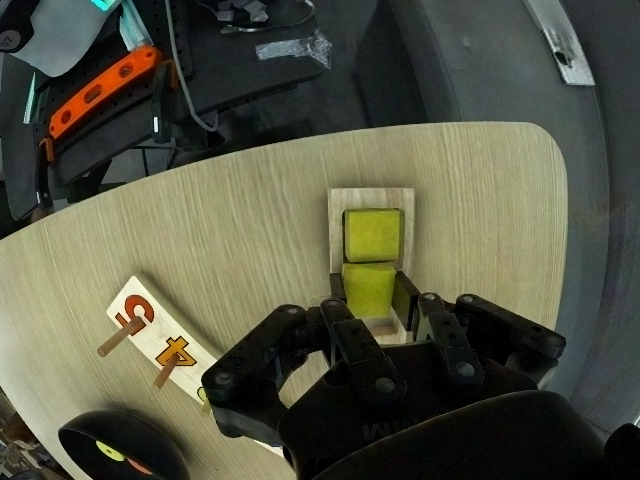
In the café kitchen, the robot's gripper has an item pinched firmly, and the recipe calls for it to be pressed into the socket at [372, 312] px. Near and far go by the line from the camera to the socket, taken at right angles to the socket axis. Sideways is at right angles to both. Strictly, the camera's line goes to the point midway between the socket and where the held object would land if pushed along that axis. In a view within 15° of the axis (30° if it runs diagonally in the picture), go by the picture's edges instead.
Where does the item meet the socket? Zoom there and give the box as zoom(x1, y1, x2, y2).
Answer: zoom(280, 190, 470, 380)
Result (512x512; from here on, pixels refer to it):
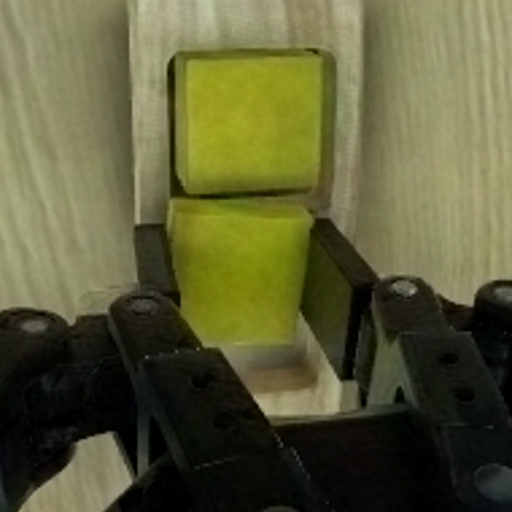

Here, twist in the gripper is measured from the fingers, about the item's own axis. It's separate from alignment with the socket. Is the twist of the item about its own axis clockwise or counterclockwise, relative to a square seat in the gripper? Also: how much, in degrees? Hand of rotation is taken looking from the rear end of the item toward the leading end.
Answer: 6 degrees clockwise

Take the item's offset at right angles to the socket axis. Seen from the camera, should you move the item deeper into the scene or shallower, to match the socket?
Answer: Deeper

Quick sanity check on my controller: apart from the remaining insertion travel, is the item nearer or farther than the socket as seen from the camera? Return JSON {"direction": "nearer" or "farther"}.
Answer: {"direction": "nearer"}

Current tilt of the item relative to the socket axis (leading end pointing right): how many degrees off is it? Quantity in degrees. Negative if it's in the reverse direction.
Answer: 1

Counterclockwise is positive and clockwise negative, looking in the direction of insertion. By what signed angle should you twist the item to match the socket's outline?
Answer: +6°

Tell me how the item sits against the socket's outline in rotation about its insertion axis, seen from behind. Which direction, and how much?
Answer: Clockwise, 6 degrees
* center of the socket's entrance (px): (249, 331)
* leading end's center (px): (229, 264)
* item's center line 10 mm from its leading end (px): (237, 280)
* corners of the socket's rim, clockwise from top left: (171, 265), (329, 254), (318, 388), (171, 402)
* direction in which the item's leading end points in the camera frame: [-0.03, -0.21, 0.98]
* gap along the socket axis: 4.2 mm
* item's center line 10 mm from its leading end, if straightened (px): (238, 281)
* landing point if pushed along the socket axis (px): (225, 257)
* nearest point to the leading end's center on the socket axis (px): (253, 339)
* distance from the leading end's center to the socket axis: 21.7 mm
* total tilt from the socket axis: 1 degree
